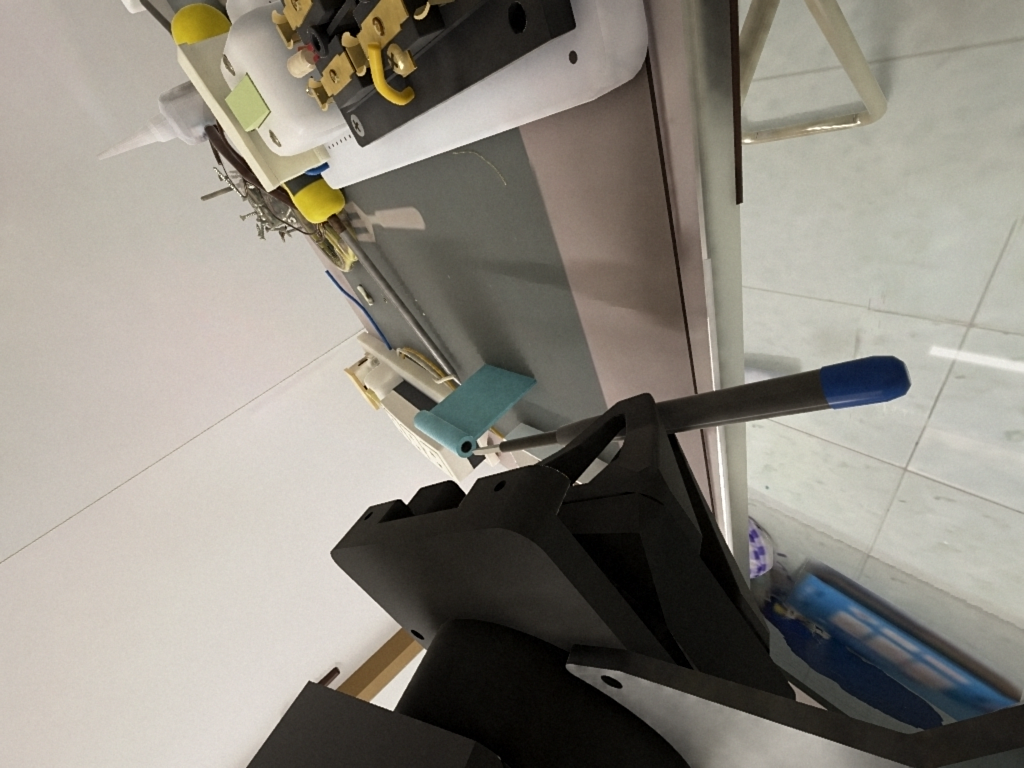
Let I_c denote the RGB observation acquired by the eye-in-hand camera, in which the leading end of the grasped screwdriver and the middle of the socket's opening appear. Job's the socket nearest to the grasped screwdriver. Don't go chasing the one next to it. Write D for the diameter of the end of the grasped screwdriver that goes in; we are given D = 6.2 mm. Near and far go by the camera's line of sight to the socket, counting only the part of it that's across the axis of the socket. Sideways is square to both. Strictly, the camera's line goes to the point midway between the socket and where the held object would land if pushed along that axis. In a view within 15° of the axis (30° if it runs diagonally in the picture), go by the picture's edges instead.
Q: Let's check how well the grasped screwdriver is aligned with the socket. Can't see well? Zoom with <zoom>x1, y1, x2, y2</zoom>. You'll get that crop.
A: <zoom>430, 410, 530, 510</zoom>
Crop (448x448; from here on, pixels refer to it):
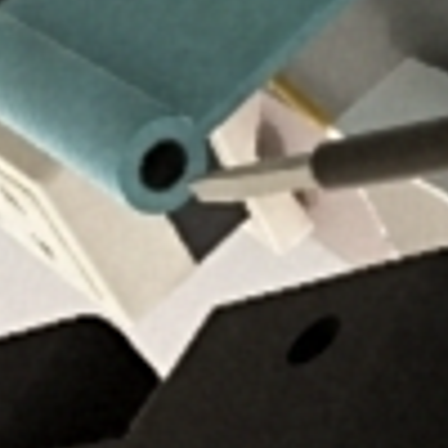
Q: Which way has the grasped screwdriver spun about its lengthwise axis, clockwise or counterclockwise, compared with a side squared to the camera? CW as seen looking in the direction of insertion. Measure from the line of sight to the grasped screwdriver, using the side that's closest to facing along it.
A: counterclockwise
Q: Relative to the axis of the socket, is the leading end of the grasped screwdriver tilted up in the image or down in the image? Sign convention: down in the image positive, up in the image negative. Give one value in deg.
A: 22
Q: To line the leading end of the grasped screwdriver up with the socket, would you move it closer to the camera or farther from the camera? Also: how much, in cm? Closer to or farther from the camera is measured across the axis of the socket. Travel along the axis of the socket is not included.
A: closer, 0.4 cm
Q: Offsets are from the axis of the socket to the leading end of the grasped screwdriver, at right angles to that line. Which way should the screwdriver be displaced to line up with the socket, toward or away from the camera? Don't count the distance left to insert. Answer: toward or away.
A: toward
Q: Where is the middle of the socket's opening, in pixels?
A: (163, 165)
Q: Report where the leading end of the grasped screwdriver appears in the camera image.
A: (194, 190)
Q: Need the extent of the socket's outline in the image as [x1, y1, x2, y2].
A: [139, 139, 186, 191]
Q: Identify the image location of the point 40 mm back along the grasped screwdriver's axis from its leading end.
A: (389, 155)
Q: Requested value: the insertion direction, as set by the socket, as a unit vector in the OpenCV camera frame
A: [-0.59, -0.20, 0.78]
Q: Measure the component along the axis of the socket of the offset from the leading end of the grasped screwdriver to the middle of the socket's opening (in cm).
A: 0.3 cm
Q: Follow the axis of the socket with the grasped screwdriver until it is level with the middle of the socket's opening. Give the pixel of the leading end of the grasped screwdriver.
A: (181, 182)
